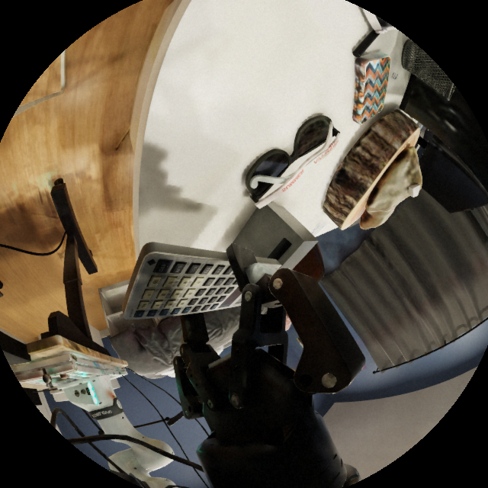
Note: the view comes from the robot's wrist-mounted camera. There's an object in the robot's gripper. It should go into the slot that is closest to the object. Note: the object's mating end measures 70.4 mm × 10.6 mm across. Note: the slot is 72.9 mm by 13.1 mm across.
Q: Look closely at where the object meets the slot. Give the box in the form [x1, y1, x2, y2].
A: [130, 140, 370, 380]
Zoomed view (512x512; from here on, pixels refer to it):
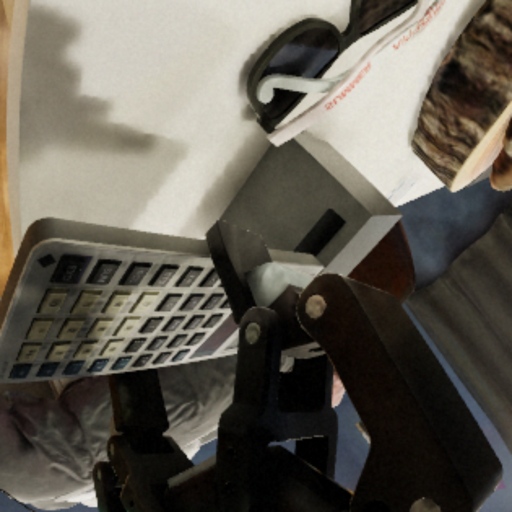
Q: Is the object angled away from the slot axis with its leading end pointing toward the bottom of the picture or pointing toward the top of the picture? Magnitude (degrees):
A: Down, 8°
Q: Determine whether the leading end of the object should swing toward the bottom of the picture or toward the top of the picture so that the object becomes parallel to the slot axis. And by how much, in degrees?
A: Up, 8°
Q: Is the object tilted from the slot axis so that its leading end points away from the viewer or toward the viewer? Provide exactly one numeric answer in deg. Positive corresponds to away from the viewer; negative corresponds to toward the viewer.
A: 3
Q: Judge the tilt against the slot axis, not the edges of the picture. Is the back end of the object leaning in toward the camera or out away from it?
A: toward
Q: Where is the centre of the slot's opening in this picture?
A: [299, 259]
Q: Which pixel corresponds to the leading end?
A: [273, 306]
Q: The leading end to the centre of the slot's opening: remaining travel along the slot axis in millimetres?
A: 36.2 mm
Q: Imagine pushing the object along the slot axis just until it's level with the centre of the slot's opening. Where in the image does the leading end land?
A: [308, 294]
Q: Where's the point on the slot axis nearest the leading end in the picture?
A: [263, 266]
